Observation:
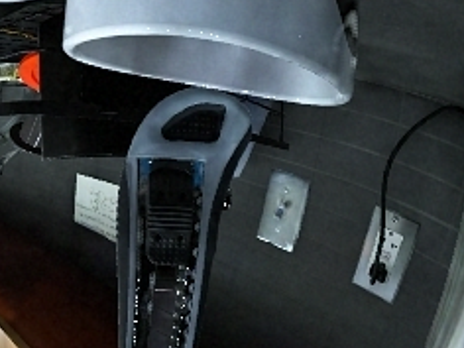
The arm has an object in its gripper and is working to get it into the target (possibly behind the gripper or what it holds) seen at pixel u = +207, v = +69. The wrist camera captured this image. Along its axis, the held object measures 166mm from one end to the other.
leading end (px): (204, 88)
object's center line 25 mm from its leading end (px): (201, 159)
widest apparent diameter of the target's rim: 268 px
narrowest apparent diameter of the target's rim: 45 px
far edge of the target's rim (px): (205, 84)
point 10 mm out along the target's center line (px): (203, 99)
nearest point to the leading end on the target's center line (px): (205, 85)
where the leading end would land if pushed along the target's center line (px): (205, 74)
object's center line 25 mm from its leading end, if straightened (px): (195, 158)
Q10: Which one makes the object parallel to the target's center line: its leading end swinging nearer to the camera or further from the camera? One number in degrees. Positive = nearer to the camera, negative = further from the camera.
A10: +1
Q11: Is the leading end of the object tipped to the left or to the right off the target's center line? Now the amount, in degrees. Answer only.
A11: 5° left
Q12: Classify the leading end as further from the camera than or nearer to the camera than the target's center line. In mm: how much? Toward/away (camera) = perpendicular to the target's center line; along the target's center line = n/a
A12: Unclear from this view: probably between 1.0 mm further and 18.0 mm further. I'd look again from closer, or from another side.
